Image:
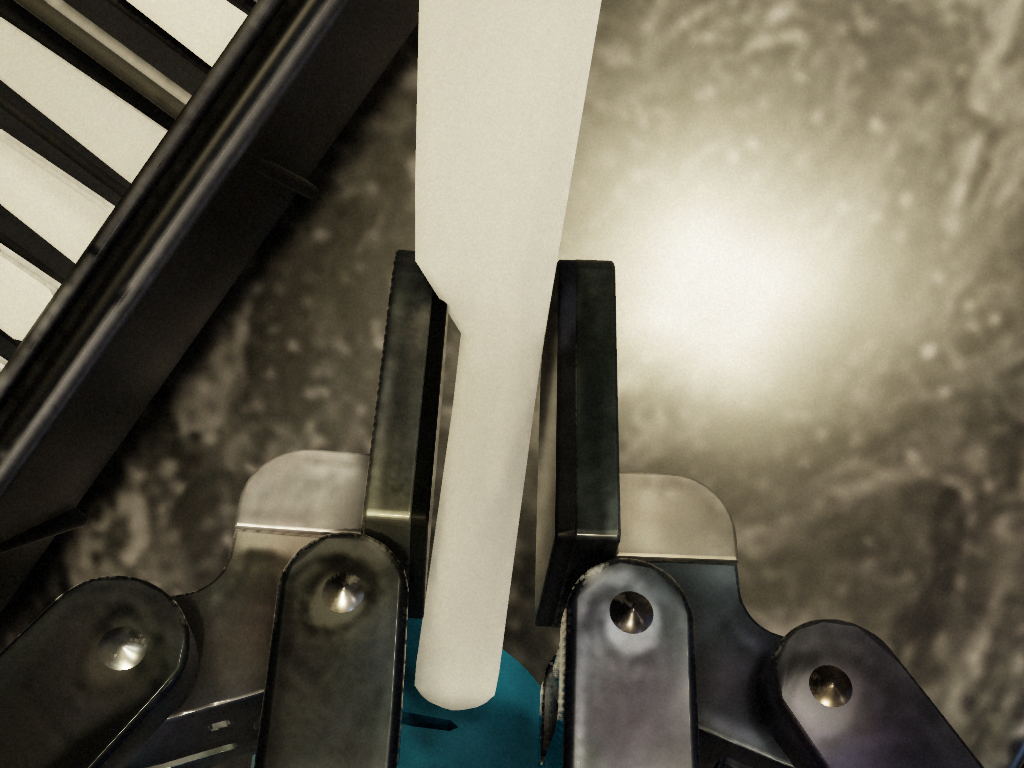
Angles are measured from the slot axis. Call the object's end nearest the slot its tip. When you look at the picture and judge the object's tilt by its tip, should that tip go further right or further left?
The tip should go further left.
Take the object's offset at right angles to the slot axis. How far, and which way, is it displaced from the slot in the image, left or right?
5.2 mm right
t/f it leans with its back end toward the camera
true
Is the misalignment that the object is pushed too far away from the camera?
Yes
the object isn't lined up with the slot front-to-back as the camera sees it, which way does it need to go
forward, toward the camera
